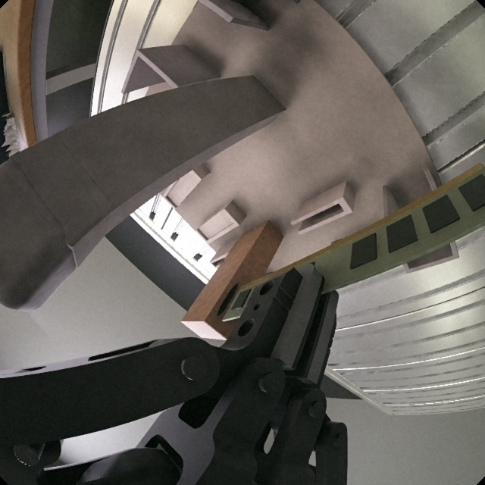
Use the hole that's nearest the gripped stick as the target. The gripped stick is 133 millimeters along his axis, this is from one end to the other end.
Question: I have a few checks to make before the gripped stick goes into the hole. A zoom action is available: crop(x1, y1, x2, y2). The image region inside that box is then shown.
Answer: crop(150, 160, 400, 410)
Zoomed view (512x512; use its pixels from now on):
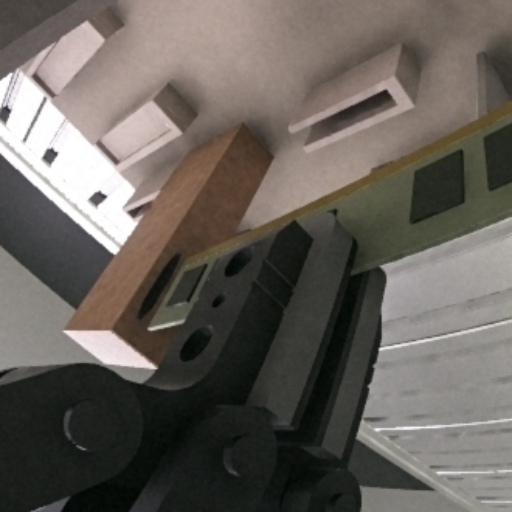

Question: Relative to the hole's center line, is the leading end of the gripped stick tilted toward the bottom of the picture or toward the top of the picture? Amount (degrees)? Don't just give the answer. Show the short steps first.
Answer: Leading end at (169, 293)
50 mm back along its center line: (302, 244)
If it were straight, that would be at (308, 270)
The difference has a component of 26.2 px toward the top of the picture
At about 4.89 px/mm, that's 26.2 / 4.89 = 5.4 mm
Its back end leans asin(5.4 / 50) = 6° that way, so its leading end points toward the bottom of the picture
So: down, 6°

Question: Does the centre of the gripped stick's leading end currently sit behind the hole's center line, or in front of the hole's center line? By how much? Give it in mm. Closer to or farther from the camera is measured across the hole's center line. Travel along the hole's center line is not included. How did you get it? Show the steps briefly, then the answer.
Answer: Leading end at (169, 293), hole at (160, 284)
Gap along the axis ≈ 8.3 mm
Pushed straight in, it lands at (153, 295)
Its miss has a component of 8.6 px toward the viewer
Scale that way ≈ 2.82 px/mm
Offset = 8.6 / 2.82 = 3.0 mm
So: in front, 3.0 mm
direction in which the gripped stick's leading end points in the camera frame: [-0.57, 0.39, 0.72]
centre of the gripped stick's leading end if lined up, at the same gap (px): (176, 281)
